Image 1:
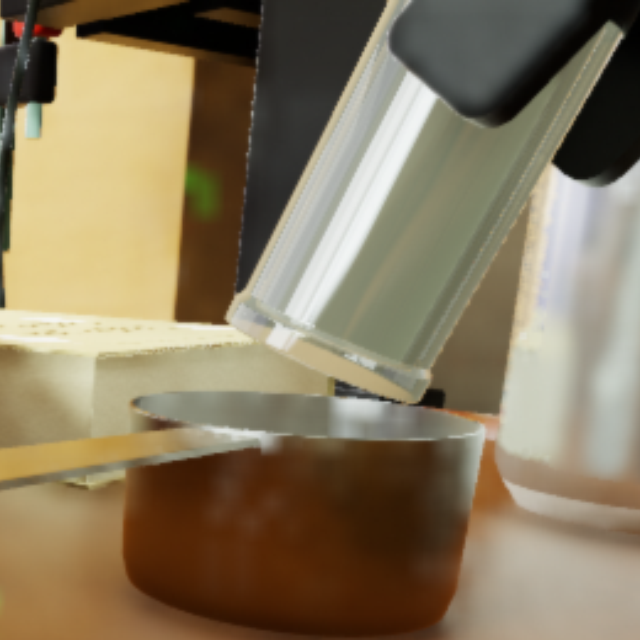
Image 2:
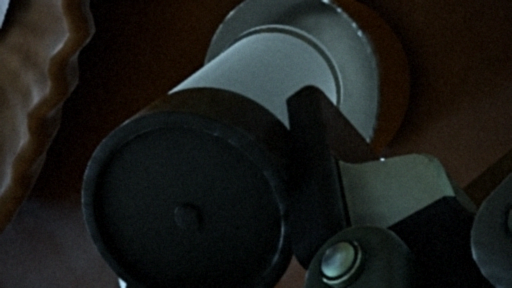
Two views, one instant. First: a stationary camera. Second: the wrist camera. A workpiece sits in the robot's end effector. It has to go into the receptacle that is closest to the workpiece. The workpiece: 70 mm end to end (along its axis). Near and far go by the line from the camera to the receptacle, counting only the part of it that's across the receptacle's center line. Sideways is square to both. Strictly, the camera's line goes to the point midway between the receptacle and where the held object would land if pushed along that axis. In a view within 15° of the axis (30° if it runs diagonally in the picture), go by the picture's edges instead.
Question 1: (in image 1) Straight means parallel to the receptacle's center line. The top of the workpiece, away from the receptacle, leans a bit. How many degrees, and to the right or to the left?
21.0° to the right
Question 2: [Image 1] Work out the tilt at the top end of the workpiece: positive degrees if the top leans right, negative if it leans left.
+21.0°
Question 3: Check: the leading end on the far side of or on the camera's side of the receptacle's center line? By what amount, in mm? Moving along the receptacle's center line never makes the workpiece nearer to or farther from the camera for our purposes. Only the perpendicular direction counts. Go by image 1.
2.7 mm to the far side
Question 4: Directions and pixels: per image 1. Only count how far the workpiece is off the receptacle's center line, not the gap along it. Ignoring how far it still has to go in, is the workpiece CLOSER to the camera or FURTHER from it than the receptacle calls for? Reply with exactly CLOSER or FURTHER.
FURTHER
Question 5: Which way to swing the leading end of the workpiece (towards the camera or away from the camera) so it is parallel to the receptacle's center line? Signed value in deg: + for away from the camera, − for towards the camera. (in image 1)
-2.3
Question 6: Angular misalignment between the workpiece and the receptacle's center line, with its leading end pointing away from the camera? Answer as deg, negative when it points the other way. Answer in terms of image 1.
2.3
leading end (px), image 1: [319, 358]
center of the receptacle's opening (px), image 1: [297, 412]
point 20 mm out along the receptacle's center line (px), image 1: [311, 288]
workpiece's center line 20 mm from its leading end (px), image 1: [381, 242]
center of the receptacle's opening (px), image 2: [282, 93]
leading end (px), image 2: [276, 90]
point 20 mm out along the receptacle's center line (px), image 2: [241, 102]
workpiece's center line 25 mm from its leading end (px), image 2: [255, 121]
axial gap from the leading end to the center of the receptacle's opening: 8.7 mm
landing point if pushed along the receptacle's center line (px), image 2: [293, 87]
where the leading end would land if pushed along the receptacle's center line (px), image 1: [313, 411]
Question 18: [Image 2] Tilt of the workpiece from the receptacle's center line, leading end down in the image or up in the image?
up
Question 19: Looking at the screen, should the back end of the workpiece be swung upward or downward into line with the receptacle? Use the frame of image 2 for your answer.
upward
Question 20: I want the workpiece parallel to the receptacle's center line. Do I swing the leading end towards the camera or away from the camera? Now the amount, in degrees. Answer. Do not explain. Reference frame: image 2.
17.0 degrees towards
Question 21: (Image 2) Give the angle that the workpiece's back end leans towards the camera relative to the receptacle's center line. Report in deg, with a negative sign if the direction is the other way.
17.0
